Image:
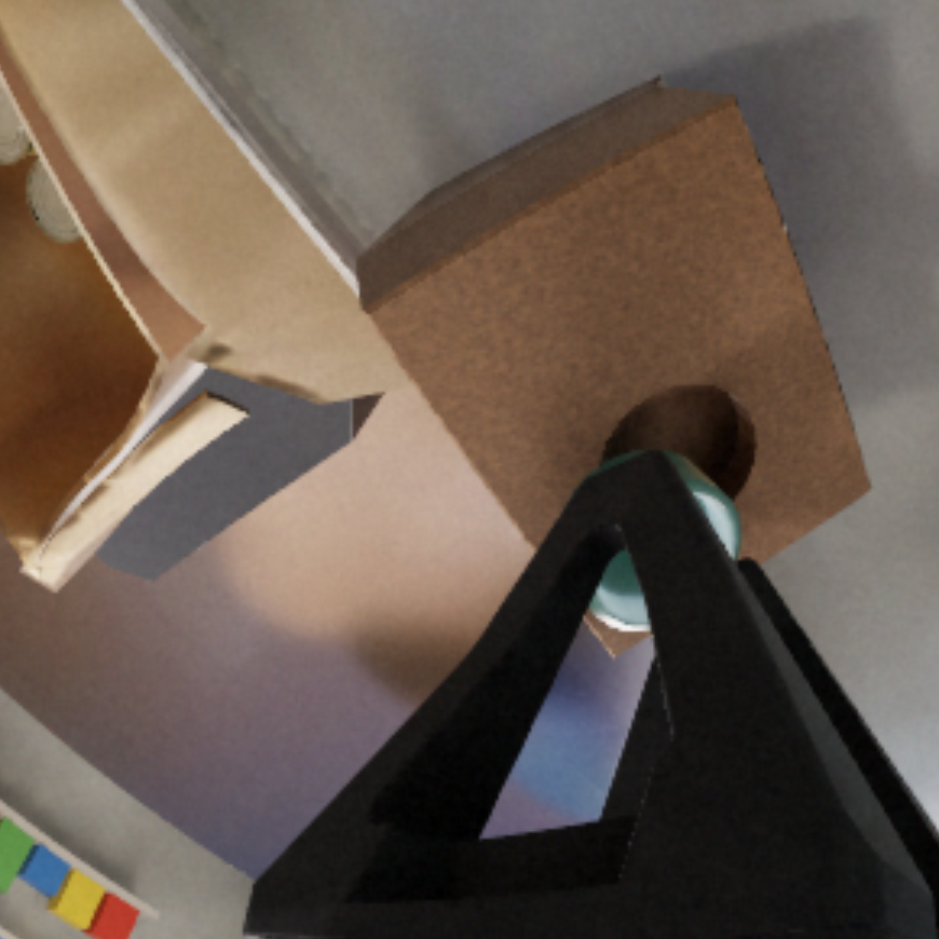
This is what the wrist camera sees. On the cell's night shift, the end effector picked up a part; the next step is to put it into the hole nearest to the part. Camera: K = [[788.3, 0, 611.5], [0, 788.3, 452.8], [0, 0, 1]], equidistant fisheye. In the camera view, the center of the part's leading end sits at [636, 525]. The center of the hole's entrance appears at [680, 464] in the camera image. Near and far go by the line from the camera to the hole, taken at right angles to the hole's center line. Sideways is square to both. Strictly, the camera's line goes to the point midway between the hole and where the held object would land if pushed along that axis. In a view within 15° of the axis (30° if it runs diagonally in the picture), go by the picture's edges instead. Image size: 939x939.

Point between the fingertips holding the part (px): [675, 524]
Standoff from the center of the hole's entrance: 4.9 mm
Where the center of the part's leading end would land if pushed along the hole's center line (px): [625, 510]
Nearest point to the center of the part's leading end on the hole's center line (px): [692, 478]
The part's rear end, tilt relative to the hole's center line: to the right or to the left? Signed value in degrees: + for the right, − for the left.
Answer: 4
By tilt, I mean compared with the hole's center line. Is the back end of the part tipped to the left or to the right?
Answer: right
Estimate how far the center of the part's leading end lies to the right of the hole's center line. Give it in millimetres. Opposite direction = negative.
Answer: -12.2
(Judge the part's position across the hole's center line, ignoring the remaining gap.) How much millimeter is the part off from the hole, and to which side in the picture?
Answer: 12.2 mm to the left
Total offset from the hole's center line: 12.2 mm
